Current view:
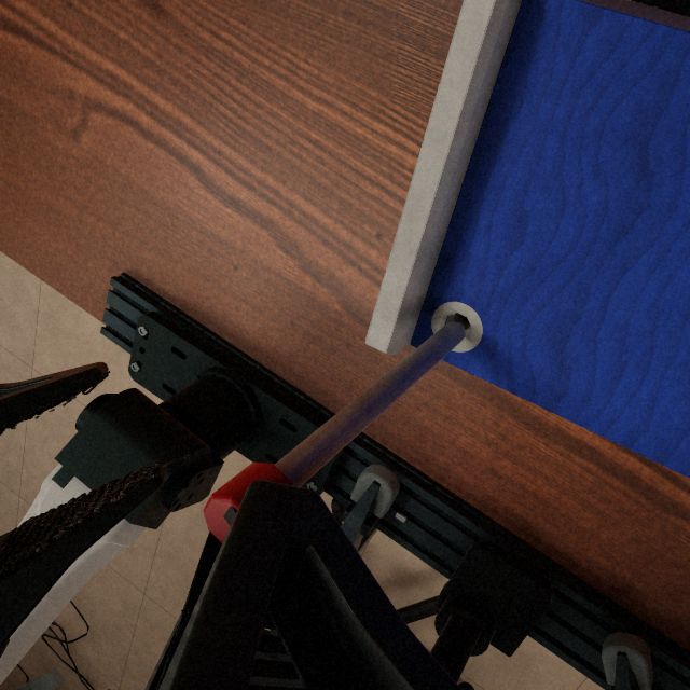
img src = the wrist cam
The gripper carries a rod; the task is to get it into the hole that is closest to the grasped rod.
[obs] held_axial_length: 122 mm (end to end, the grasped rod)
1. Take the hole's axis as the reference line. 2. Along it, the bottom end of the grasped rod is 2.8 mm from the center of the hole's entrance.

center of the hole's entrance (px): (456, 327)
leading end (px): (460, 327)
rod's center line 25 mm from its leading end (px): (429, 353)
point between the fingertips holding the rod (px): (270, 507)
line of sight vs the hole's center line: 28.8°
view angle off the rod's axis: 29.0°
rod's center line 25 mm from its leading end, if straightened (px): (431, 355)
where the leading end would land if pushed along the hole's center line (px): (463, 324)
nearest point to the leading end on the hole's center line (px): (453, 330)
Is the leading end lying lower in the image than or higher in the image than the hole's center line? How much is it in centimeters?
0.13 cm higher
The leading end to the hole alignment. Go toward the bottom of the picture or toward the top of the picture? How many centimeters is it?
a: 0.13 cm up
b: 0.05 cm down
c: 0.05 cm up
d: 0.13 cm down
d
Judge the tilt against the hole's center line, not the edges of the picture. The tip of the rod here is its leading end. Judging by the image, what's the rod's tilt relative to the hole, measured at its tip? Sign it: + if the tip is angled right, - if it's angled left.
1.7°
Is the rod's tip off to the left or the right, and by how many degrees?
The right, 1.7°
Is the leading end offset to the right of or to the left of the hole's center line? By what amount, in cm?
0.22 cm right
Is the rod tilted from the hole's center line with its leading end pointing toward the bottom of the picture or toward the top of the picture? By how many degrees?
0.9° down
